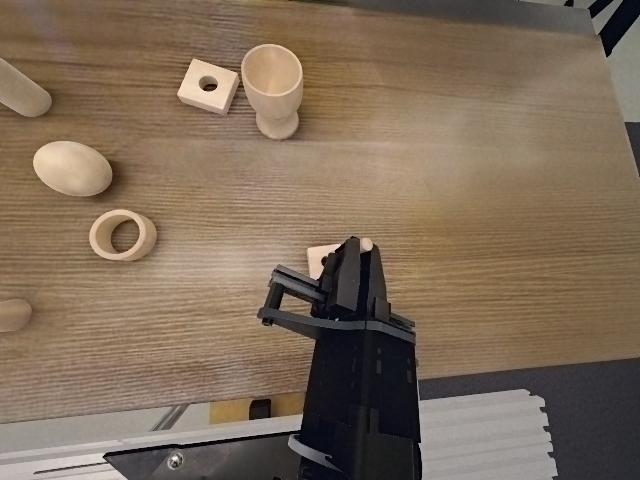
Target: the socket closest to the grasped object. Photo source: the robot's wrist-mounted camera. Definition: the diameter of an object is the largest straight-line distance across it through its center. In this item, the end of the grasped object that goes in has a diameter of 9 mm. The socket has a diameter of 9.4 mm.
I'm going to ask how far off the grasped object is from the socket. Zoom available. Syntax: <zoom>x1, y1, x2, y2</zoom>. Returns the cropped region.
<zoom>270, 200, 370, 300</zoom>
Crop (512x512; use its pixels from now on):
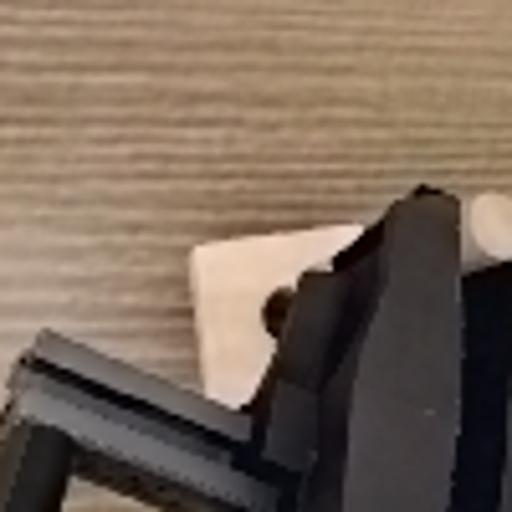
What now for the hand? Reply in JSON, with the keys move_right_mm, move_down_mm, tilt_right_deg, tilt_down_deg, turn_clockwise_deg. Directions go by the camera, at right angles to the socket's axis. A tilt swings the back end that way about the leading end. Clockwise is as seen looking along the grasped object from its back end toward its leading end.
{"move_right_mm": -3.5, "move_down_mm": 3.5, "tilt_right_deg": -18, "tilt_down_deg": 6, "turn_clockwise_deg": 0}
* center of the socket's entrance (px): (291, 314)
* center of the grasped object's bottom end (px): (316, 292)
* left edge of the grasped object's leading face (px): (292, 290)
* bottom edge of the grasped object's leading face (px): (317, 318)
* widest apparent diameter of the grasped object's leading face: 54 px
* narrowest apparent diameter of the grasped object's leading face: 46 px
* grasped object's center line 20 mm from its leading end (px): (378, 267)
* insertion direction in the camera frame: [-0.11, 0.16, 0.98]
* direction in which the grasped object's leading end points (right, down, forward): [-0.42, 0.25, 0.87]
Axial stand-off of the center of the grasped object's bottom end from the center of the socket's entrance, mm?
Can't tell exactly from nearly end-on: probably 0 to 19 mm. A side view would settle it.
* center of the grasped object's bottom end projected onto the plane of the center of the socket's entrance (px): (311, 294)
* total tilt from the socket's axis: 20°
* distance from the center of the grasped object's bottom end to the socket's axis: 5.0 mm
